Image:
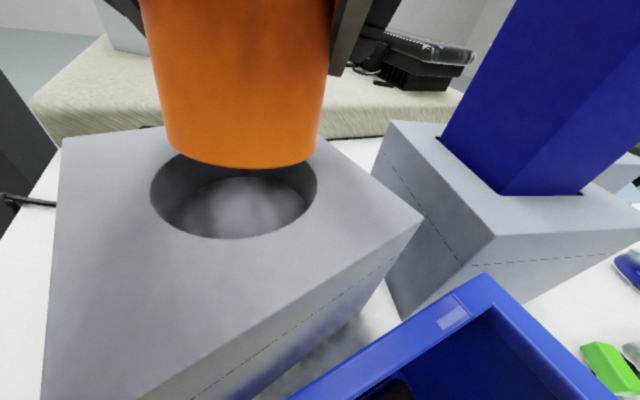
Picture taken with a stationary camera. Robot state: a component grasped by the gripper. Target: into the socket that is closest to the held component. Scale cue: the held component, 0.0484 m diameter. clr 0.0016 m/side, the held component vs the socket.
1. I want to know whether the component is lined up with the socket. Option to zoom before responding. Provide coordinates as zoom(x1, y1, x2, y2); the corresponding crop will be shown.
zoom(40, 0, 420, 380)
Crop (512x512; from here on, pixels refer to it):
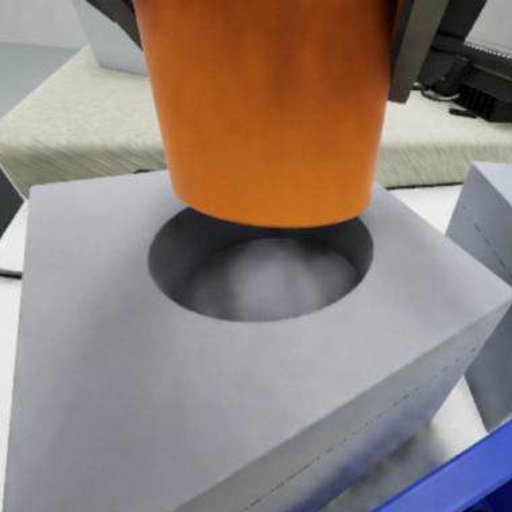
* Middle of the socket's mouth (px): (271, 238)
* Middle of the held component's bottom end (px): (280, 187)
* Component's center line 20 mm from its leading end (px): (280, 103)
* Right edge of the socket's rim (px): (370, 233)
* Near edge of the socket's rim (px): (276, 320)
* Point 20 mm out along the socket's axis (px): (263, 162)
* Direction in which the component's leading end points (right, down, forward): [-0.16, 0.83, 0.54]
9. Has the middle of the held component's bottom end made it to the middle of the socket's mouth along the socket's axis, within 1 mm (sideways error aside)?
No
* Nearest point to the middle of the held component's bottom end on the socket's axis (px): (268, 210)
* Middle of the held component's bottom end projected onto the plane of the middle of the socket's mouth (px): (282, 214)
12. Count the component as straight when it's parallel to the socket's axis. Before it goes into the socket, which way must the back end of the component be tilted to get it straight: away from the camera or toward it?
The back end must be tilted 9° toward the camera.
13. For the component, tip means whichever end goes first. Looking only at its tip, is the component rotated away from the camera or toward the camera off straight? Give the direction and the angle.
Toward the camera, 9°
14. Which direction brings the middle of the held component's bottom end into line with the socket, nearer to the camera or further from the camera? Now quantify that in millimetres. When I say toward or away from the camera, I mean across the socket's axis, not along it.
Nearer, 11.2 mm
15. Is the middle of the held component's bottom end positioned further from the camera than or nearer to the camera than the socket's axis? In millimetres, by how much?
Further, 11.2 mm
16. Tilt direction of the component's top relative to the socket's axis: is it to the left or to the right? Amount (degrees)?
Right, 3°
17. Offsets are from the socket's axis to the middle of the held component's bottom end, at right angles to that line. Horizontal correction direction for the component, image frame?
left
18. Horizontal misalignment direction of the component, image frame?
right
